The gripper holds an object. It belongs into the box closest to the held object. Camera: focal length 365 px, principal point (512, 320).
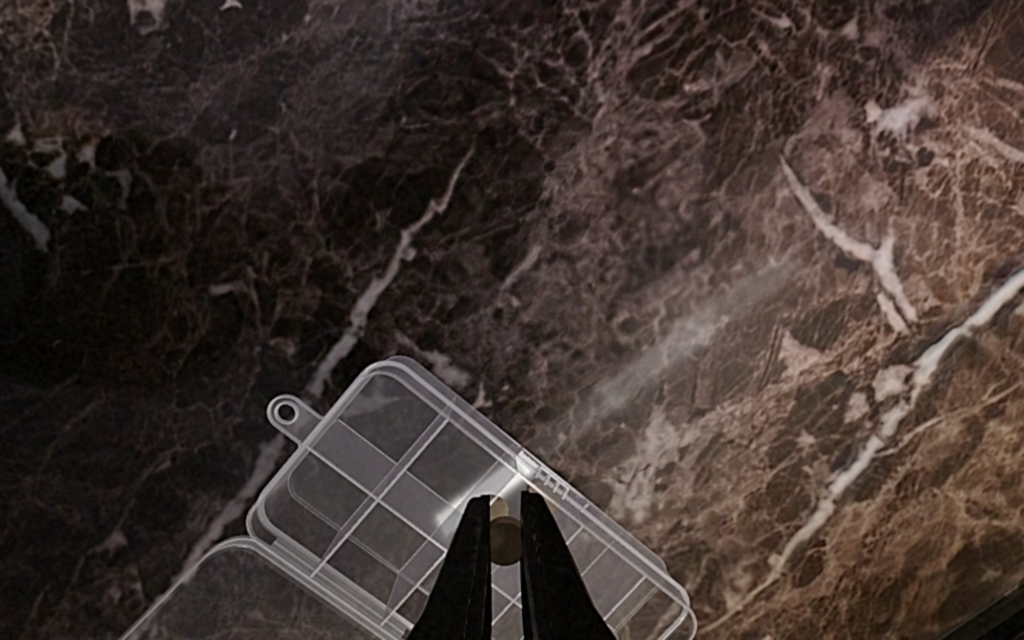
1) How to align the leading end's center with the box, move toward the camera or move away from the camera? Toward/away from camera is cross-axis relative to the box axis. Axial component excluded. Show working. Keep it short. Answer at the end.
Leading end at (504, 533), box at (515, 538)
Gap along the axis ≈ 5.7 mm
Pushed straight in, it lands at (504, 519)
Its miss has a component of 20.0 px toward the camera
Scale that way ≈ 3.23 px/mm
Offset = 20.0 / 3.23 = 6.2 mm
=> Away
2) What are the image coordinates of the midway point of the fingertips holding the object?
(504, 513)
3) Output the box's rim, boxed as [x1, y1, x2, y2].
[449, 475, 581, 599]
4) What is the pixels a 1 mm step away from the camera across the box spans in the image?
3.2
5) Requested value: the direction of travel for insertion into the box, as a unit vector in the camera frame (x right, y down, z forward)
[-0.03, -0.12, 0.99]
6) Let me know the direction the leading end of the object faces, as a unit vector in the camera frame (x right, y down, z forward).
[-0.03, -0.11, 0.99]
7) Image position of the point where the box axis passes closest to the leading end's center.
(516, 553)
